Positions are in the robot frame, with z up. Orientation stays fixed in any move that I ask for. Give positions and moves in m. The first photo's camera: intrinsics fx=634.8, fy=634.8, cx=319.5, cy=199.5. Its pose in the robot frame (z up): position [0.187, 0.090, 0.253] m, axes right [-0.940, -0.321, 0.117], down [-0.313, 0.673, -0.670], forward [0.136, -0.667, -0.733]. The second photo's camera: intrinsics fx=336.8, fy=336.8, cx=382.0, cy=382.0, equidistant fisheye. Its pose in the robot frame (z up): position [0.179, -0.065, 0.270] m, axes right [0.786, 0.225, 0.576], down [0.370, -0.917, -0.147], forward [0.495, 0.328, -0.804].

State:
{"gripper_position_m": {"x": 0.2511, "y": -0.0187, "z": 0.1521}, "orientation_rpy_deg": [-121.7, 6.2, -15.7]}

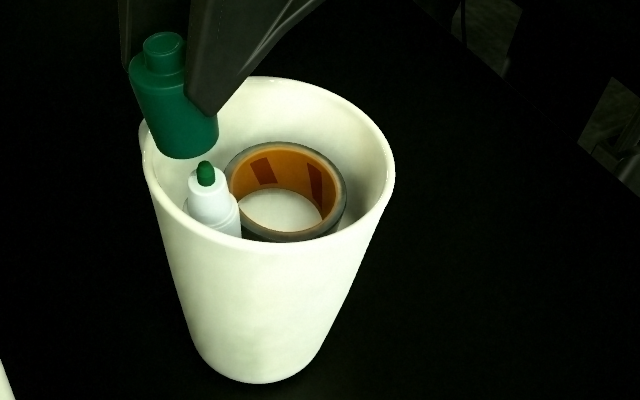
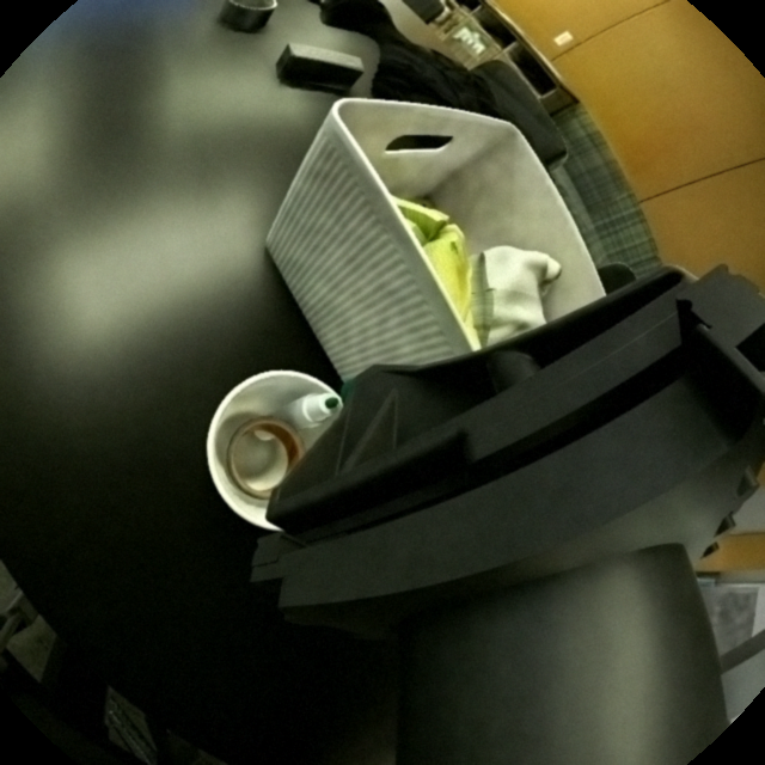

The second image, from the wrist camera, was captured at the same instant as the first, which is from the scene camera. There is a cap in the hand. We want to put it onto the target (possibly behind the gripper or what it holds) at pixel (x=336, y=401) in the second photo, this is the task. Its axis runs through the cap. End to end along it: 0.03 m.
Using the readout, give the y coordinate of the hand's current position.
-0.0187
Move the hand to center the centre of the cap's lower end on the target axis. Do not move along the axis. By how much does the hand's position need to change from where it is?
{"x": -0.0036, "y": -0.0025, "z": 0.0000}
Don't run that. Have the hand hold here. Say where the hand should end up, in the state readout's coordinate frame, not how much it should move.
{"x": 0.2511, "y": -0.0187, "z": 0.1521}
